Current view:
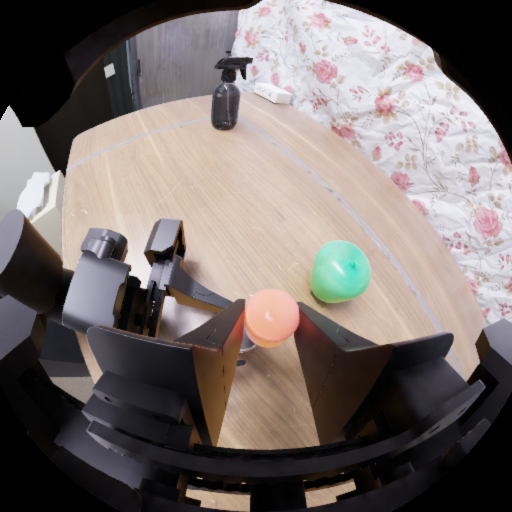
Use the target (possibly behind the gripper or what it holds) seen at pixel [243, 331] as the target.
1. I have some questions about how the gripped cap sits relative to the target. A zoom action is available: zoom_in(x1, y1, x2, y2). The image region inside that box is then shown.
zoom_in(220, 270, 340, 390)
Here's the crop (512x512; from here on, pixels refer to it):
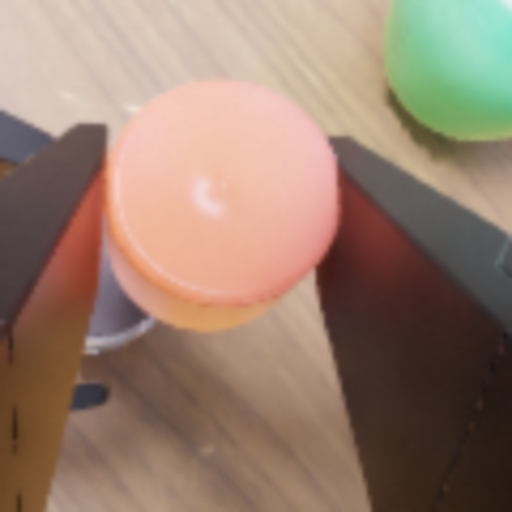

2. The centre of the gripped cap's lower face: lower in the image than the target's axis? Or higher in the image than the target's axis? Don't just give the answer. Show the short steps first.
Leading end at (205, 233), target at (99, 260)
Gap along the axis ≈ 10.1 mm
Pushed straight on, it lands at (190, 244)
Its miss has a component of 19.0 px up in the image
Scale that way ≈ 6.6 px/mm
Offset = 19.0 / 6.6 = 2.9 mm
Answer: Higher

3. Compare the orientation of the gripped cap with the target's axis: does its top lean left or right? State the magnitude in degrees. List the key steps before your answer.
Leading end at (205, 233)
20 mm back along its center line: (221, 197)
If it were straight, that would be at (243, 207)
The difference has a component of 22.2 px left
At about 8.35 px/mm, that's 22.2 / 8.35 = 2.7 mm
Its top leans asin(2.7 / 20) = 8° that way, so its leading end points right
Answer: 8 degrees left

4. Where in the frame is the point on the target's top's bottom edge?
(98, 344)

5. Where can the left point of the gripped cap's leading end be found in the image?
(106, 234)

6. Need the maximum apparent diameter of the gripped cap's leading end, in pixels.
197

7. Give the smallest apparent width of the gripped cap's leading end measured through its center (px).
189

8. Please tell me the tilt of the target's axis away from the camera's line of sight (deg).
9

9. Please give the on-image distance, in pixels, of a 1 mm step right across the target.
6.8

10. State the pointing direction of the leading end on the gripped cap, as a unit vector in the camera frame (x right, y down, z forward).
[-0.03, 0.53, 0.85]
